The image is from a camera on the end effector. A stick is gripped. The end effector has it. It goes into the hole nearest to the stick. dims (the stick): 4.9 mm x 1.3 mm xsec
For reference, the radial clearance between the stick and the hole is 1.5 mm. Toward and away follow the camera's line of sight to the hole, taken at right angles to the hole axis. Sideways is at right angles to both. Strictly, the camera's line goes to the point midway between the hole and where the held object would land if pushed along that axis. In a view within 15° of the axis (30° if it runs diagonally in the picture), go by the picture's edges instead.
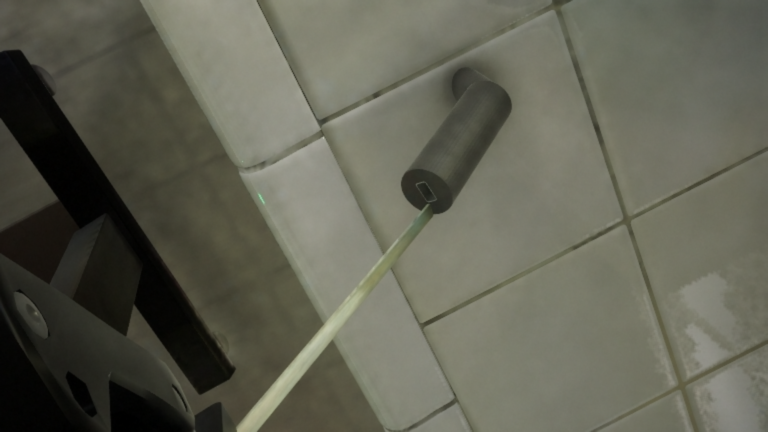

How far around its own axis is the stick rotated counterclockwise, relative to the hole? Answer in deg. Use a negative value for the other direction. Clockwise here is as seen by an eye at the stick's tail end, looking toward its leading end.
-14
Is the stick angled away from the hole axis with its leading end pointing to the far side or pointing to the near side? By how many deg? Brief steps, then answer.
If it were straight, the stick would be seen about 47° from end-on
It's seen about 34° from end-on
Its tail end leans 47 - 34 = 13° to the near side, so its leading end points to the far side
=> 13° to the far side
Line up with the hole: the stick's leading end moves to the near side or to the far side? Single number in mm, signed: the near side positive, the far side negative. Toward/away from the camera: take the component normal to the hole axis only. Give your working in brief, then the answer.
Leading end at [430, 209], hole at [426, 192]
Gap along the axis ≈ 1.4 mm
Pushed straight in, it lands at [431, 207]
Its miss has a component of 9.8 px to the far side
Scale that way ≈ 1.96 px/mm
Offset = 9.8 / 1.96 = 5.0 mm
=> 5.0
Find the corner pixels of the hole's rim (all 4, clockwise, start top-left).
[415, 184], [424, 181], [436, 199], [427, 201]
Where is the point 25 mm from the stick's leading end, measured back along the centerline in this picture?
[402, 243]
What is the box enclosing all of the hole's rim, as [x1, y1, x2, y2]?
[415, 181, 436, 201]
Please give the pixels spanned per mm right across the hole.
2.9
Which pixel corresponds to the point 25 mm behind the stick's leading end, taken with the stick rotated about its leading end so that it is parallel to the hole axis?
[399, 255]
